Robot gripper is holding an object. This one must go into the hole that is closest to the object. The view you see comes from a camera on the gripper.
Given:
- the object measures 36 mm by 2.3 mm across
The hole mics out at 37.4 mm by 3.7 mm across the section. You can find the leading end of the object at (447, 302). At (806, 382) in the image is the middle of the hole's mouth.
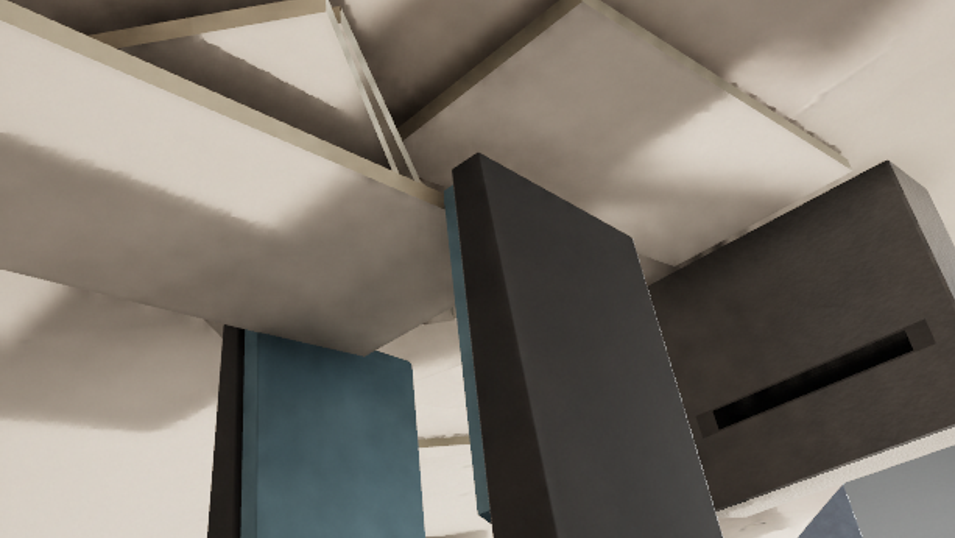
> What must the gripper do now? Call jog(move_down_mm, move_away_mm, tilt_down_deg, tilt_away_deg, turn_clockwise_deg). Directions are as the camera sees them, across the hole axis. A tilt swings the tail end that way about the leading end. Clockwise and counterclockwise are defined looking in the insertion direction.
jog(0.8, -23.8, 4, -1, -1)
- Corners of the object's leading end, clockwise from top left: (360, 343), (544, 238), (547, 253), (362, 357)
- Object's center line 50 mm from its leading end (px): (109, 191)
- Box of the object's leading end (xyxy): [360, 238, 547, 357]
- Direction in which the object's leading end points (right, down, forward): [0.65, 0.25, 0.71]
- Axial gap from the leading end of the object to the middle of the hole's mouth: 66.6 mm
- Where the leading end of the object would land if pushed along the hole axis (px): (688, 353)
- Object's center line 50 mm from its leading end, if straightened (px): (104, 229)
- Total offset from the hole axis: 23.9 mm
